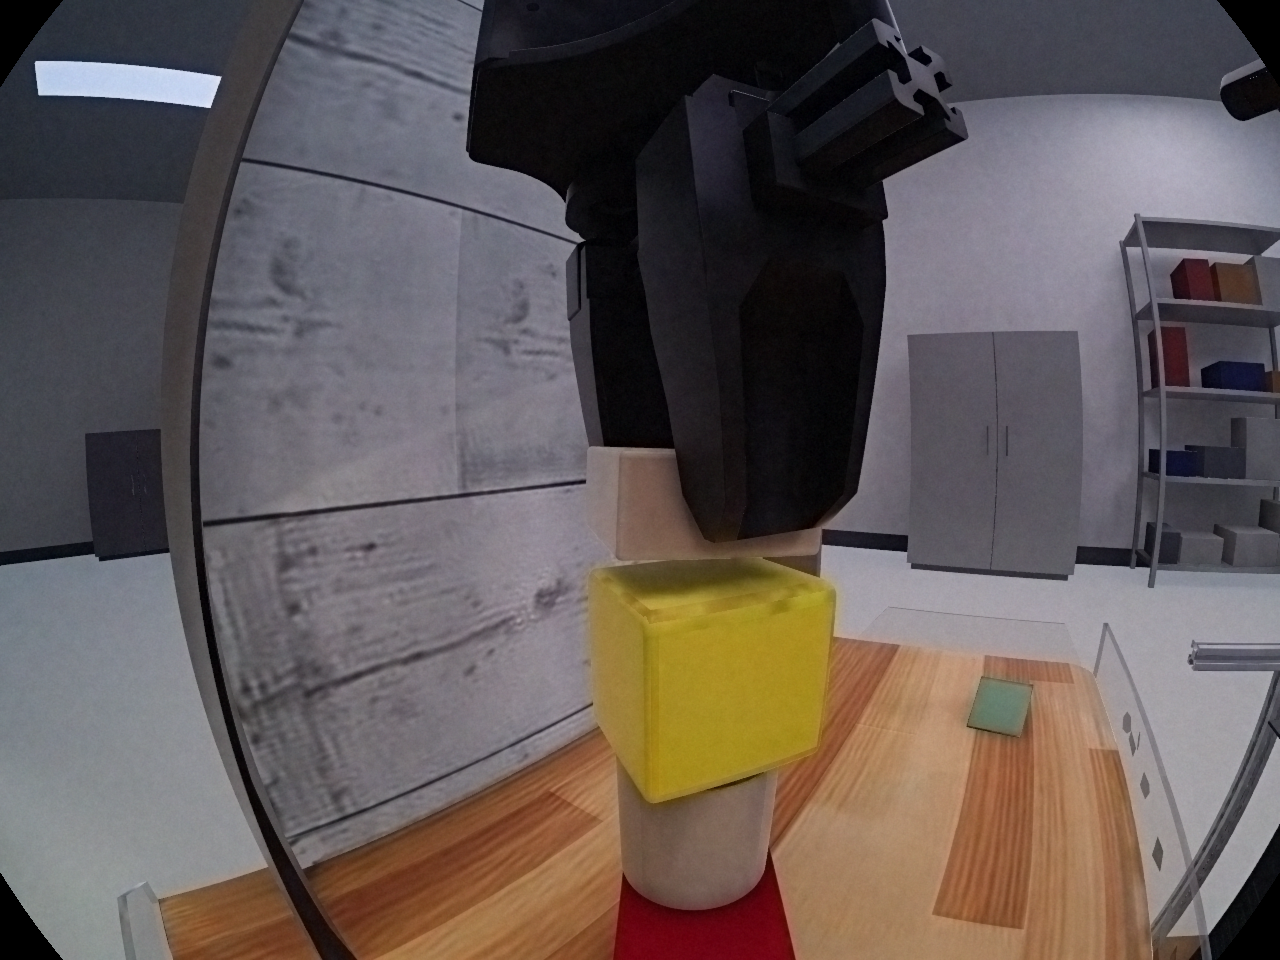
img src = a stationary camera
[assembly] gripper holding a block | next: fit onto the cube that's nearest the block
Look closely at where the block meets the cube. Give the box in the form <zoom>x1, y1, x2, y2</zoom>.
<zoom>460, 310, 970, 820</zoom>
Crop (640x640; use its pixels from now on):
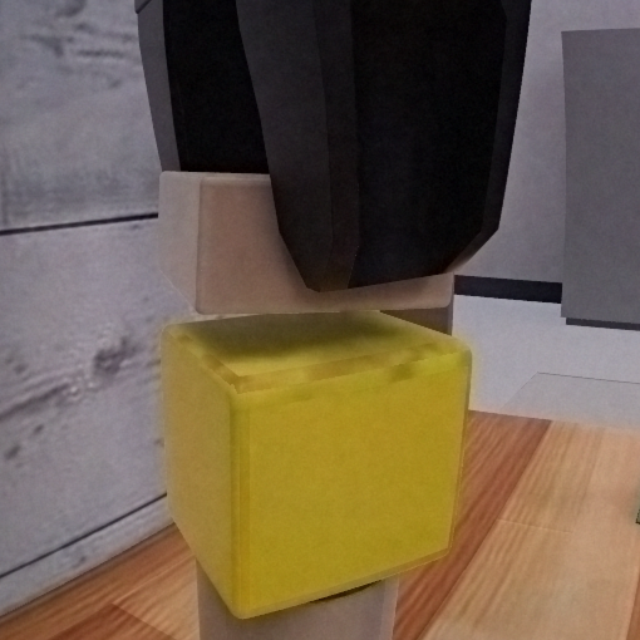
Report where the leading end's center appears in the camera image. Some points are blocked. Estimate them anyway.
(289, 288)
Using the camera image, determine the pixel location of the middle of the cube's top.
(308, 330)
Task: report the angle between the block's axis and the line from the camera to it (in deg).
80°
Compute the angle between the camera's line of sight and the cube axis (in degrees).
75°
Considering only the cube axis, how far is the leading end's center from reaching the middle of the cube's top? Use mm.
4.4 mm
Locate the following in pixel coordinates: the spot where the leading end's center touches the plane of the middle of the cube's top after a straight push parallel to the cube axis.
(289, 322)
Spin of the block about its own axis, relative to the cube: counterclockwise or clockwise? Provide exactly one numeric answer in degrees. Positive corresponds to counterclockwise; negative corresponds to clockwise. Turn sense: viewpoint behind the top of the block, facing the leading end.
-6
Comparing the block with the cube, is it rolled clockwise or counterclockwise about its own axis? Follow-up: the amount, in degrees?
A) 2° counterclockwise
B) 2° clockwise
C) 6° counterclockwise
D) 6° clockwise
D
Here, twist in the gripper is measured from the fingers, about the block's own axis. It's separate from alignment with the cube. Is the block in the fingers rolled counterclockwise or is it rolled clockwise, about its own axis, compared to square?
clockwise
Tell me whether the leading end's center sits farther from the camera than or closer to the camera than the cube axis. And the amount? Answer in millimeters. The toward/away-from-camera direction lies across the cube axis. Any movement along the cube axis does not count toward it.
farther, 4.1 mm
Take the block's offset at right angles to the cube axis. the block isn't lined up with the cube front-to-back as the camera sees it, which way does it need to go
forward, toward the camera
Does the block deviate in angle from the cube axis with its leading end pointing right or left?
left
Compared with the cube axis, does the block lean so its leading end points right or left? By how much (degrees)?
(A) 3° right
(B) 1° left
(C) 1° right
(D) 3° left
D
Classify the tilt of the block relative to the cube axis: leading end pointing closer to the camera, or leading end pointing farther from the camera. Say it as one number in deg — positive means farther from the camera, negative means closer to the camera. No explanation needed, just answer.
-1
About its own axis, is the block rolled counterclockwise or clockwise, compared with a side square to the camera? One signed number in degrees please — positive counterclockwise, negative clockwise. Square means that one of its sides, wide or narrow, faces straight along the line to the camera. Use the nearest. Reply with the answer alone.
20
